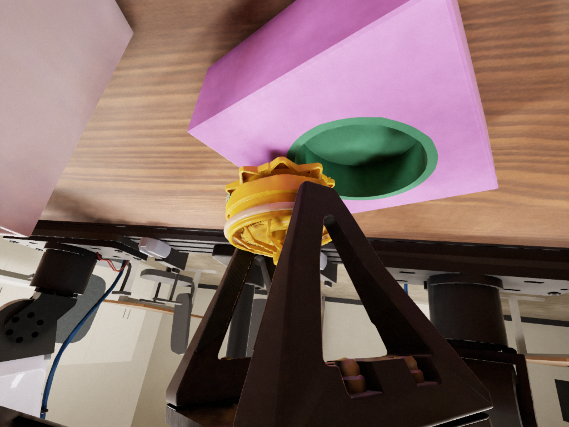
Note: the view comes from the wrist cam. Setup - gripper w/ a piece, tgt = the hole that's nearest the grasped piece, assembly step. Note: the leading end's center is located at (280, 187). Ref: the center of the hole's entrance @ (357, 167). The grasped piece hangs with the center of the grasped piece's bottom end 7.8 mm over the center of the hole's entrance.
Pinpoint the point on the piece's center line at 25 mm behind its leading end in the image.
(283, 238)

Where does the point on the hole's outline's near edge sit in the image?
(371, 124)

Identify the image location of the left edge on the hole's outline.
(294, 162)

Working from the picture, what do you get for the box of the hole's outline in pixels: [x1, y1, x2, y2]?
[294, 124, 427, 197]

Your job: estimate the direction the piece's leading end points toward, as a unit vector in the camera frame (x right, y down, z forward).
[-0.07, -0.91, 0.41]

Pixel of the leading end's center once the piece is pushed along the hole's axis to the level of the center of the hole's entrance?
(282, 173)

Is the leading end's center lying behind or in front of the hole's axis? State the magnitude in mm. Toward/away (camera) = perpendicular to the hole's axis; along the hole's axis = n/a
behind, 9.8 mm

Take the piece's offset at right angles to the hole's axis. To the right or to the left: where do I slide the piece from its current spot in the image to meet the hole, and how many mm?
To the right, 33.6 mm

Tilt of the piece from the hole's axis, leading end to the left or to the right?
left

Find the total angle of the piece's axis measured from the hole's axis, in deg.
11.5 degrees
